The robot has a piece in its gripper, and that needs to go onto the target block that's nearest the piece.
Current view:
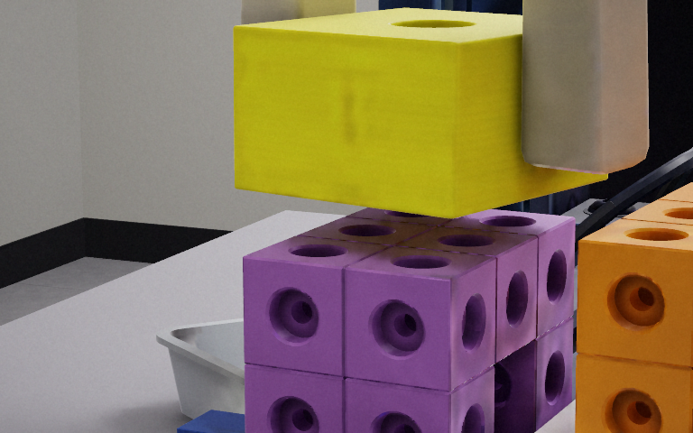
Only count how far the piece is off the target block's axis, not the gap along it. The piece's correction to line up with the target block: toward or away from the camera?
Toward
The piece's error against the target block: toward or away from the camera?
Away
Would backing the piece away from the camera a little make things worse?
Yes
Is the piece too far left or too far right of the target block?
right
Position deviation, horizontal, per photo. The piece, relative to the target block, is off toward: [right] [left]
Right
